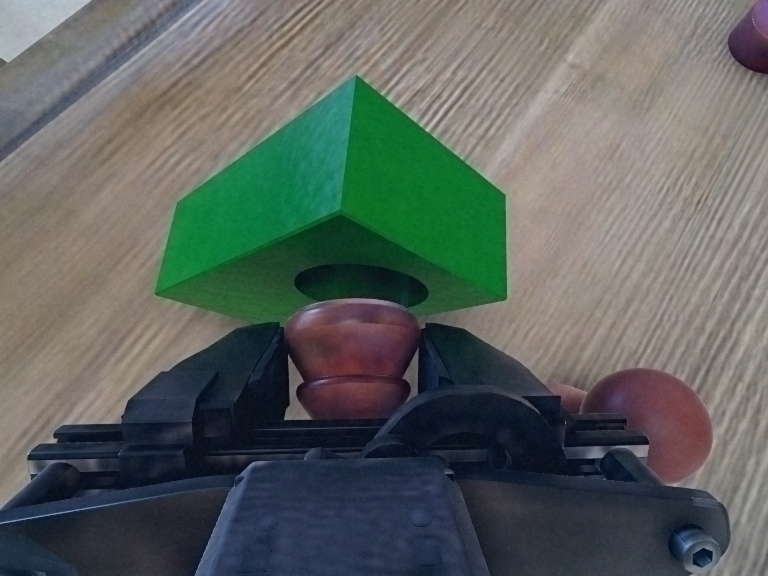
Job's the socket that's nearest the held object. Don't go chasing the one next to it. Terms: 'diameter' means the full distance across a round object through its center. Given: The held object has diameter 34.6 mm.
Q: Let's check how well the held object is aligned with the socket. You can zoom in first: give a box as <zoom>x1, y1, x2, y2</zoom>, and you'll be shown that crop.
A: <zoom>170, 170, 490, 490</zoom>
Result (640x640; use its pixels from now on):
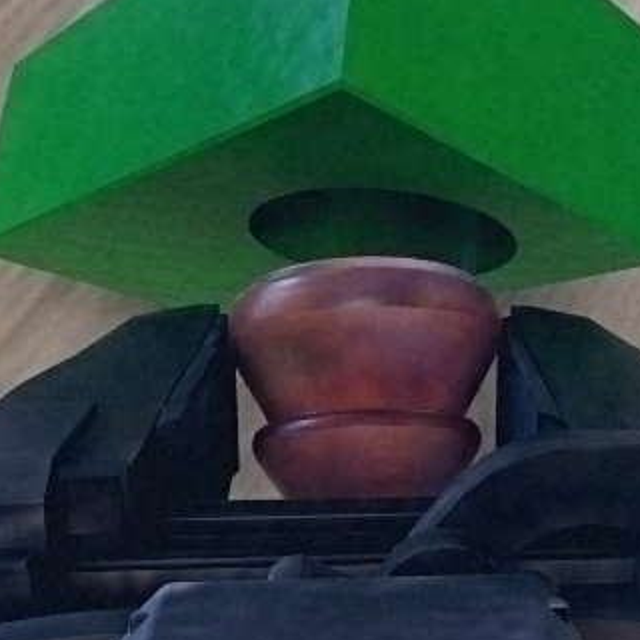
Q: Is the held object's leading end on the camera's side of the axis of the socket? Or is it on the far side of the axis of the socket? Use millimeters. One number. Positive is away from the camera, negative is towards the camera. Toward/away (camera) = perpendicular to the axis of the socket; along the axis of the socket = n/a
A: -7.4
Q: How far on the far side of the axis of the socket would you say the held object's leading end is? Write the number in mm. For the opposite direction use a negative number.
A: -7.4
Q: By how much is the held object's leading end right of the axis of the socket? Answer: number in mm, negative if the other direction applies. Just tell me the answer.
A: -1.8
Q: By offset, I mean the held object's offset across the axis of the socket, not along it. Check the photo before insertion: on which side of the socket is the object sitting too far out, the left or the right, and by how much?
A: The left, 1.8 mm
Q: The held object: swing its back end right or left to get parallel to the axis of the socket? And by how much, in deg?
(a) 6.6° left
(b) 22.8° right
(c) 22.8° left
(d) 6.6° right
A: a
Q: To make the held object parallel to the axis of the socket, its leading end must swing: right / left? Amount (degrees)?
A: 6.6° right
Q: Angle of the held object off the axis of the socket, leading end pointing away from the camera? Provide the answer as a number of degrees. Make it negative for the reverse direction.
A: -0.3
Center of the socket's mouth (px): (382,240)
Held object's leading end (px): (364,291)
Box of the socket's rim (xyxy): [248, 188, 517, 281]
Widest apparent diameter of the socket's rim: 271 px
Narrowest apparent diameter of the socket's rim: 91 px
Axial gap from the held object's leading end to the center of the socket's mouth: 9.7 mm
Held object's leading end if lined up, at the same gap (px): (376,308)
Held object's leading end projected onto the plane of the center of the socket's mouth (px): (371,220)
